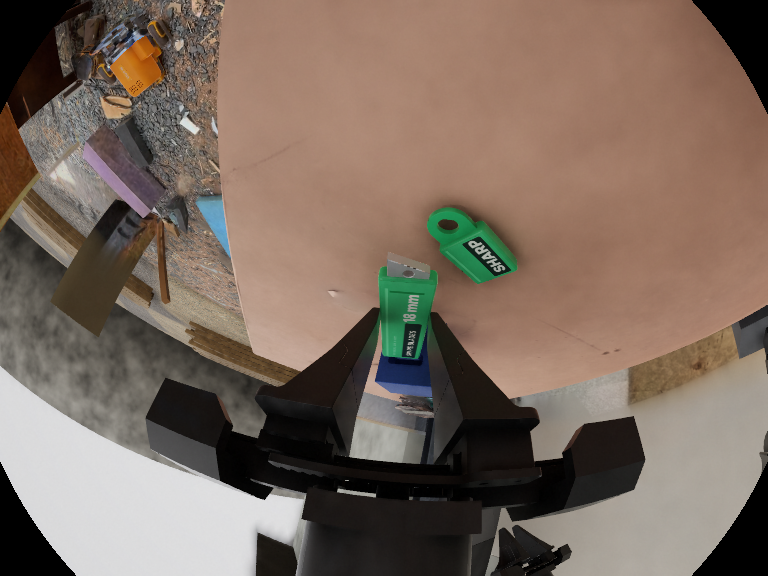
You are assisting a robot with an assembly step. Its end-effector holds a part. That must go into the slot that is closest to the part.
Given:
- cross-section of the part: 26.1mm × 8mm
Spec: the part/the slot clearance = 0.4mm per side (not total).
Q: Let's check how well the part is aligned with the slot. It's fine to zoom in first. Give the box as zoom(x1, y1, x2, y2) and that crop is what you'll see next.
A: zoom(240, 220, 430, 410)
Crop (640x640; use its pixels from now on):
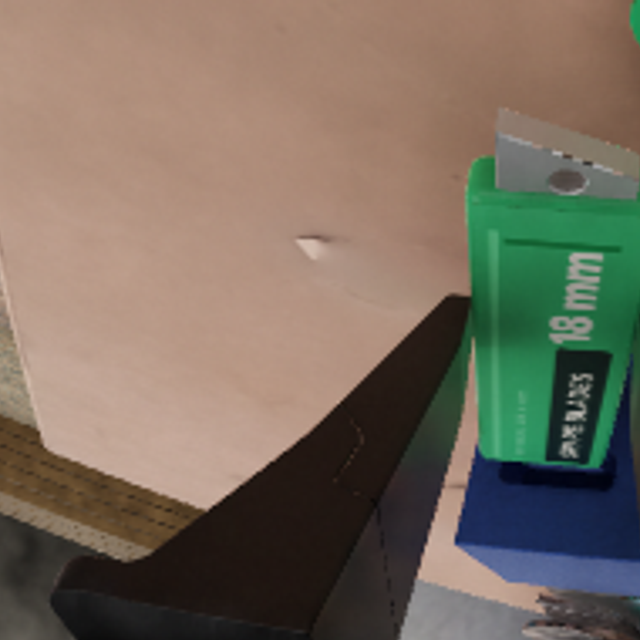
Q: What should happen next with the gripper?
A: Tilt the part's back end 20° left, pivoting on its leading end. Turn it 7° clockwise, as seen from its back end. Then slide it straight in.
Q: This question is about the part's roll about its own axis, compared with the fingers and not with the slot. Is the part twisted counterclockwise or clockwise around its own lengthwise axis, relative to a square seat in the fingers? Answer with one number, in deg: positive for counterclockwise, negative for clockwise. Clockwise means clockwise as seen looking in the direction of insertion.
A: 0
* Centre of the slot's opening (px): [557, 468]
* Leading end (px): [542, 448]
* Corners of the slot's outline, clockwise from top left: [504, 446], [618, 453], [612, 491], [497, 482]
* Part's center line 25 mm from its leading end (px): [547, 399]
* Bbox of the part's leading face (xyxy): [481, 427, 603, 469]
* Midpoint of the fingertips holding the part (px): [564, 317]
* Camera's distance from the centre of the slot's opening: 21.6 cm
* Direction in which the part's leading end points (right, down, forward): [0.02, 0.56, 0.82]
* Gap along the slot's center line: 11.0 mm
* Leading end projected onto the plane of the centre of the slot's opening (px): [558, 466]
